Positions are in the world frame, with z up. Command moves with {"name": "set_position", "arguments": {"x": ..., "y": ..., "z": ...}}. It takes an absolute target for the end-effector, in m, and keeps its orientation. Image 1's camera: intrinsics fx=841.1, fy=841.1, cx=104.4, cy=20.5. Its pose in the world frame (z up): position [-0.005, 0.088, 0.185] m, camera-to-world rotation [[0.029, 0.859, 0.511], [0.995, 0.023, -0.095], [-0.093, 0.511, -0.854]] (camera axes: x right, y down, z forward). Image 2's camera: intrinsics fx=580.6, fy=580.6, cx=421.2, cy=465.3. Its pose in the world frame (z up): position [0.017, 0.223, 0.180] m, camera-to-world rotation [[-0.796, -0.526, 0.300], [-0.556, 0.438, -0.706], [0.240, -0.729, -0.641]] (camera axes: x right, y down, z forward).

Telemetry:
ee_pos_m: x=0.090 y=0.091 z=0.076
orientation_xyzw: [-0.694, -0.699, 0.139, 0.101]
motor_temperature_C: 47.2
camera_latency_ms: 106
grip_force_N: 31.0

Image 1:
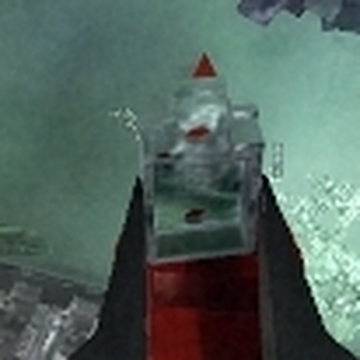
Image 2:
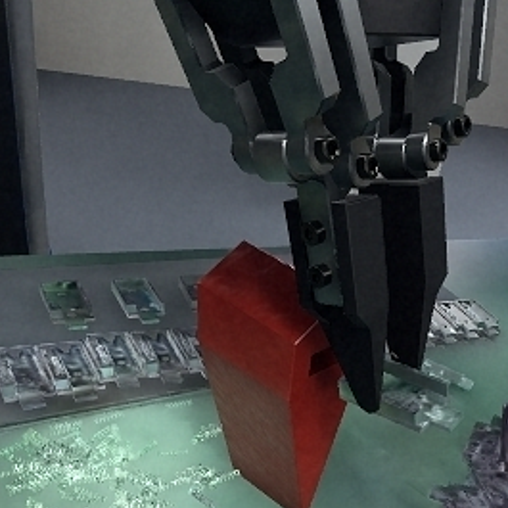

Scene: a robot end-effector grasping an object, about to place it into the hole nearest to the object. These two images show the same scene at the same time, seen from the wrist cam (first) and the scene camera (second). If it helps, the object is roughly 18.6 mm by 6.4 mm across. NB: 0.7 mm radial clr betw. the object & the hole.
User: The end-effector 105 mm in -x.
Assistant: {"name": "set_position", "arguments": {"x": -0.015, "y": 0.091, "z": 0.076}}

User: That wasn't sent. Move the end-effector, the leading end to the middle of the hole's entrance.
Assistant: {"name": "set_position", "arguments": {"x": 0.099, "y": 0.093, "z": 0.079}}

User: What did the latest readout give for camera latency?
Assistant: 106 ms
